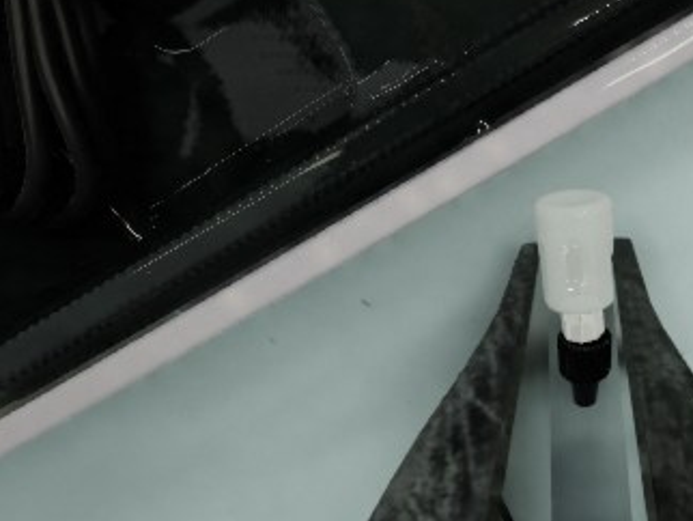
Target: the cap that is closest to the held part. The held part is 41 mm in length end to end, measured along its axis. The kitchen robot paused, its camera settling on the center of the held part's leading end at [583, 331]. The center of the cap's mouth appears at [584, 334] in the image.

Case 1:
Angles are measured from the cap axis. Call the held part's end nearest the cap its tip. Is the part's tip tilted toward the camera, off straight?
No.

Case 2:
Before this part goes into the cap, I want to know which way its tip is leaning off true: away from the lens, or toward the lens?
Away from the lens

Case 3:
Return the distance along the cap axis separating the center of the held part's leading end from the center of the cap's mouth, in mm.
1.0

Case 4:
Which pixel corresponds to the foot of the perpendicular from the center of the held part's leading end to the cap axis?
[584, 331]

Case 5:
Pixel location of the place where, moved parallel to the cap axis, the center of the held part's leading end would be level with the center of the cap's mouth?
[583, 334]
